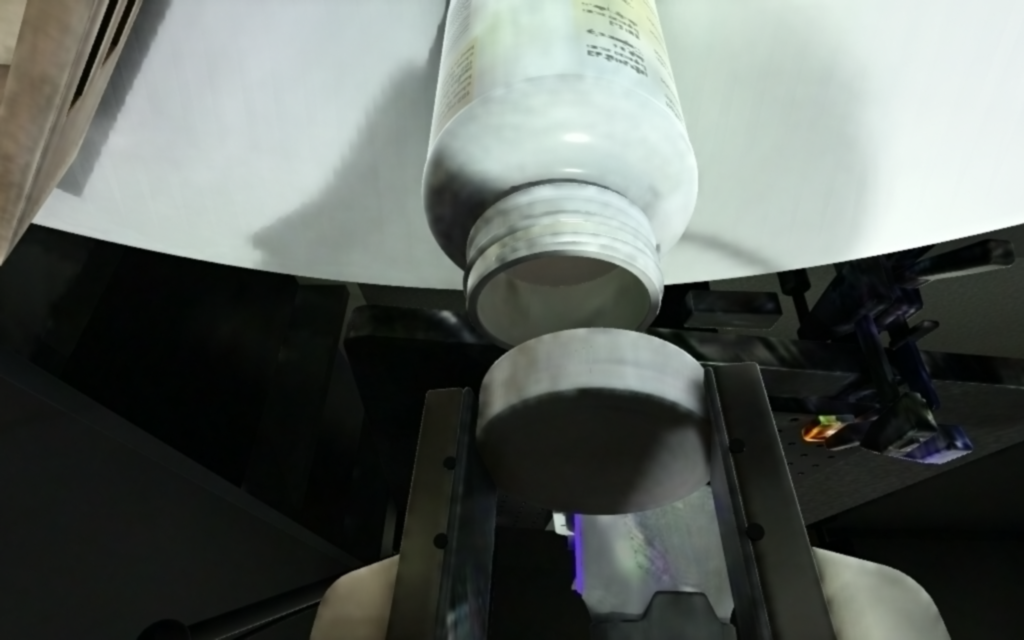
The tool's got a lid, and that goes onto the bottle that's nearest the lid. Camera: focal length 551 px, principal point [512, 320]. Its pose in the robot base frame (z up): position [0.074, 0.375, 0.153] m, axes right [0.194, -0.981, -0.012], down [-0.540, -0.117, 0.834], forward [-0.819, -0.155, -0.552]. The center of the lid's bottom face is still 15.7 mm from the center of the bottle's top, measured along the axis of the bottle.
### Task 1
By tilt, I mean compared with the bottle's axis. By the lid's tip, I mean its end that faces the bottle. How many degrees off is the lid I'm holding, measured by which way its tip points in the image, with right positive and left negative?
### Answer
2°

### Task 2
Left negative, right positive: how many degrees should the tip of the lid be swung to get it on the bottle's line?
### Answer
-2°

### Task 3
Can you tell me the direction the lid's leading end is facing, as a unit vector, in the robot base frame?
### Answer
[-0.17, -0.10, -0.98]

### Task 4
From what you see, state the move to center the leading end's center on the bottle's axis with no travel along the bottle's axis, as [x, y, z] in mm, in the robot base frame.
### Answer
[4.7, 6.3, 0.0]

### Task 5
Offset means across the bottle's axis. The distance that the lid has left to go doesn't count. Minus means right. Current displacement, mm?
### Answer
-4.4 mm

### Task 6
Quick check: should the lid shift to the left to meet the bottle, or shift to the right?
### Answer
It should shift to the left.

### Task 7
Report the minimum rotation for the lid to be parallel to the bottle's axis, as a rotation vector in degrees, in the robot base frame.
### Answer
[6, -10, 0]

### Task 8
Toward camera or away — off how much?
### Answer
6.5 mm away from the camera.

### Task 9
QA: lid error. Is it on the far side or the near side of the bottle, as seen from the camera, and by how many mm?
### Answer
Far side, 6.5 mm

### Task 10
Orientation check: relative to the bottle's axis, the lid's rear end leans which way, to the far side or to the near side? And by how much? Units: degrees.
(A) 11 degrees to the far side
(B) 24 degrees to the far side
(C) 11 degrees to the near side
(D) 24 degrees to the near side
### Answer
C

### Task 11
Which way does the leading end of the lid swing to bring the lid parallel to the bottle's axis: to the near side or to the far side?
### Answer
Near side

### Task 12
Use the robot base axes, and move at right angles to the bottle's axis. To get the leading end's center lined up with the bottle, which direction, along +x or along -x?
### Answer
+x
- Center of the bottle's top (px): [562, 311]
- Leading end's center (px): [593, 404]
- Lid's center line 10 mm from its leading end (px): [594, 455]
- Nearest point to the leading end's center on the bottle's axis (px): [566, 389]
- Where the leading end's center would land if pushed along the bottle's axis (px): [587, 329]
